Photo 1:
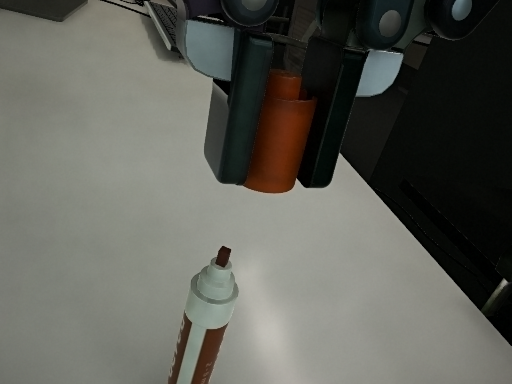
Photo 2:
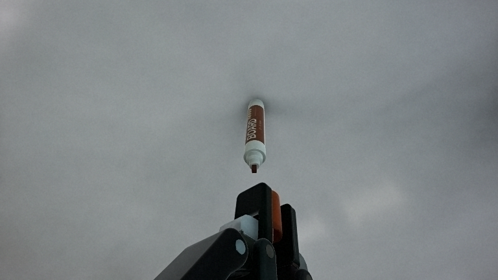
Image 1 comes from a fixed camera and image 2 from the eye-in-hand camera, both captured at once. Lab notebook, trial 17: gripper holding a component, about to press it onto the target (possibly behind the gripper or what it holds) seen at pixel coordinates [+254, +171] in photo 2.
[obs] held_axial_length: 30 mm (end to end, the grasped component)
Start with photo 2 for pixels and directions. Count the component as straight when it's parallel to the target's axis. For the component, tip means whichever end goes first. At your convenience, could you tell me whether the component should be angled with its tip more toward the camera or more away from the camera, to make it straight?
Away
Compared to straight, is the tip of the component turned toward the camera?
Yes
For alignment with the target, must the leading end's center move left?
yes
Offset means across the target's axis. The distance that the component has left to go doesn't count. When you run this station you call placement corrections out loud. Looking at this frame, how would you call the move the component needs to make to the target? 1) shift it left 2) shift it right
1
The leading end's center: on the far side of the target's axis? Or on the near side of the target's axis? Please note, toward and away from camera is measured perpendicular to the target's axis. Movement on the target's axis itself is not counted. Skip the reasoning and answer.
near side
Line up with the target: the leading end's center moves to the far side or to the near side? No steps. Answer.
far side
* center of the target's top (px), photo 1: [225, 249]
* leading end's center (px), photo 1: [263, 179]
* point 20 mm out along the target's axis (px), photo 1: [239, 200]
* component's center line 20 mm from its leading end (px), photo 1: [276, 111]
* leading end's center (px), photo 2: [264, 198]
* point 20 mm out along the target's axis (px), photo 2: [253, 190]
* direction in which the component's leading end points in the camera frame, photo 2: [0.06, -0.63, 0.78]
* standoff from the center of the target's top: 34.0 mm
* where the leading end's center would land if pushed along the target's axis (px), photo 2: [264, 163]
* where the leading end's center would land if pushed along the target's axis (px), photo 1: [235, 269]
